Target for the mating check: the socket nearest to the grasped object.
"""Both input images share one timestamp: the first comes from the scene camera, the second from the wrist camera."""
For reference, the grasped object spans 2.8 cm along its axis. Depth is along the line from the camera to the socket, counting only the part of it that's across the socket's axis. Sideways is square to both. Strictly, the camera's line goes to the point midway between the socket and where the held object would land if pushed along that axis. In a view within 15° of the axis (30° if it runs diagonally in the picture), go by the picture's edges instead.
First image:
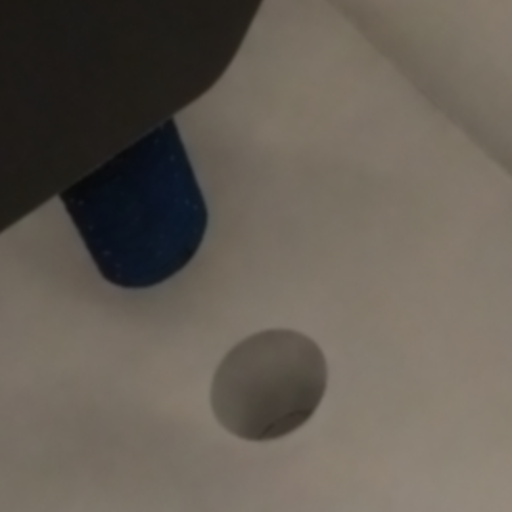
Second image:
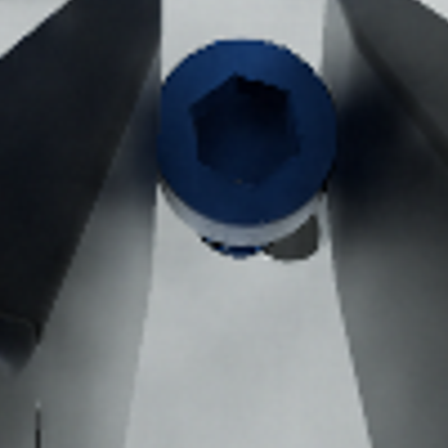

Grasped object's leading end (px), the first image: [149, 233]
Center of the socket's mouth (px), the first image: [267, 383]
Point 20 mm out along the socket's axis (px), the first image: [199, 233]
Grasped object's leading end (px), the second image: [237, 207]
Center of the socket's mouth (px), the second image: [286, 211]
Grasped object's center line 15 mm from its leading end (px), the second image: [240, 169]
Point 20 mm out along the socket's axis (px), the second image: [303, 174]
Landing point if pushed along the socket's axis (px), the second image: [230, 234]
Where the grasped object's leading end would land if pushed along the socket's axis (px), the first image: [210, 353]

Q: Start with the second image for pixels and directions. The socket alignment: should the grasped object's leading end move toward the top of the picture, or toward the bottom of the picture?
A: Up

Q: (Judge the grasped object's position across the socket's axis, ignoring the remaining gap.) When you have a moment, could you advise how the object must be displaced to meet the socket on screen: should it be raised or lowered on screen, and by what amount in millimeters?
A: Raised, 2.0 mm

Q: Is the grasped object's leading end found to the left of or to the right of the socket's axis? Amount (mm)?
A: Left, 5.3 mm

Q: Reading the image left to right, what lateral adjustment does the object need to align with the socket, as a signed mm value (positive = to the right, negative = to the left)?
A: +5.3 mm

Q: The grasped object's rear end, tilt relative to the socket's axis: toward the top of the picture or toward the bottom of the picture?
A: Up

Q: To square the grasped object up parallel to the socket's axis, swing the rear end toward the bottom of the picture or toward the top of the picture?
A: Down

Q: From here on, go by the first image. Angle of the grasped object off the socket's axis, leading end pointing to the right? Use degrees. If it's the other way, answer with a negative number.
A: -2
